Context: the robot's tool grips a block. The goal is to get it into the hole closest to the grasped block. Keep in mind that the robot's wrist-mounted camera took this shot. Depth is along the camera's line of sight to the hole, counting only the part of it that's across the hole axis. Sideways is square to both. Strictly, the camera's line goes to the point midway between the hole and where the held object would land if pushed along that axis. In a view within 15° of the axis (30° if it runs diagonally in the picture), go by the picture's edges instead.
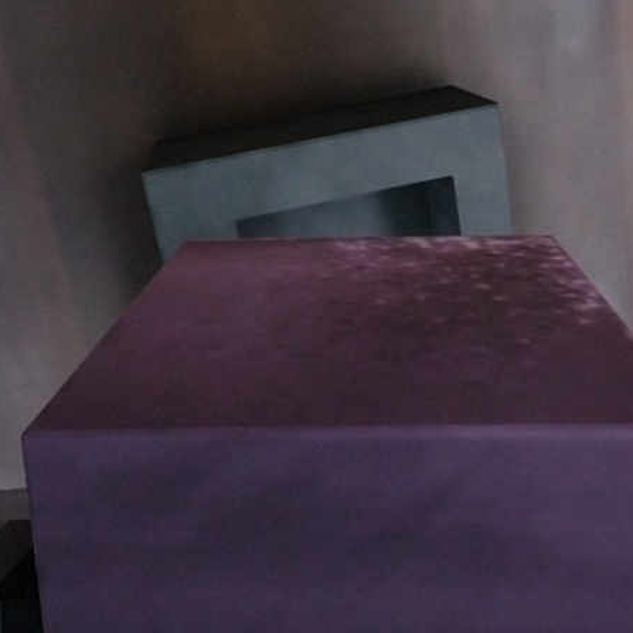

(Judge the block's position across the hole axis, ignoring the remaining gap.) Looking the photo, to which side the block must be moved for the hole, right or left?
Right
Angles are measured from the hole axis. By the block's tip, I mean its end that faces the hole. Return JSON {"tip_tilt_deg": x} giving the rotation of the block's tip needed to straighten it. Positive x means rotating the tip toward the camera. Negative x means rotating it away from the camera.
{"tip_tilt_deg": 5}
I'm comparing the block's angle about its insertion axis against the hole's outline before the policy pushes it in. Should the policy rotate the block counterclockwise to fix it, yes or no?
Yes.
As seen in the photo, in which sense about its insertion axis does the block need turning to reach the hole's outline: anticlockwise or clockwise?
anticlockwise
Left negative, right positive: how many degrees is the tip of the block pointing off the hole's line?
10°
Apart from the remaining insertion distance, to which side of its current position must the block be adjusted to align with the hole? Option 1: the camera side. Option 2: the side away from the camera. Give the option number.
2
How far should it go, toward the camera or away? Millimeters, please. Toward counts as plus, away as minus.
-15.0 mm
